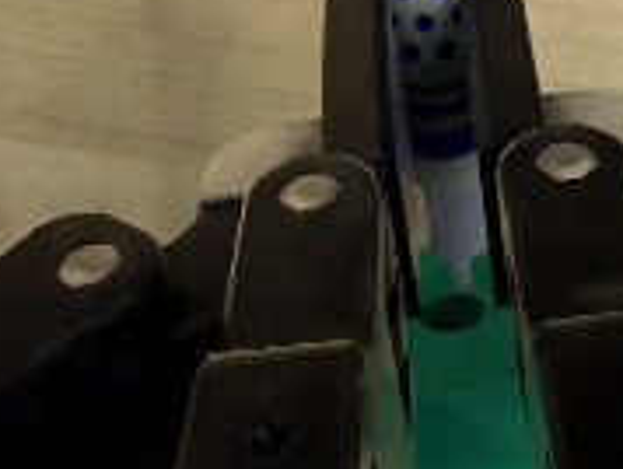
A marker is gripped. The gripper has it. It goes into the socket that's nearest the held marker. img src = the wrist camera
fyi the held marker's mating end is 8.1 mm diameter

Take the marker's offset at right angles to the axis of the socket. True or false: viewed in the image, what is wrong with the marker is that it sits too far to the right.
True
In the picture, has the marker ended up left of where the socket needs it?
No
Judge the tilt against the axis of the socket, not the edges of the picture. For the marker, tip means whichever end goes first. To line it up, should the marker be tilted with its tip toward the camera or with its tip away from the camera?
Tilt it 8° with its tip toward the camera.
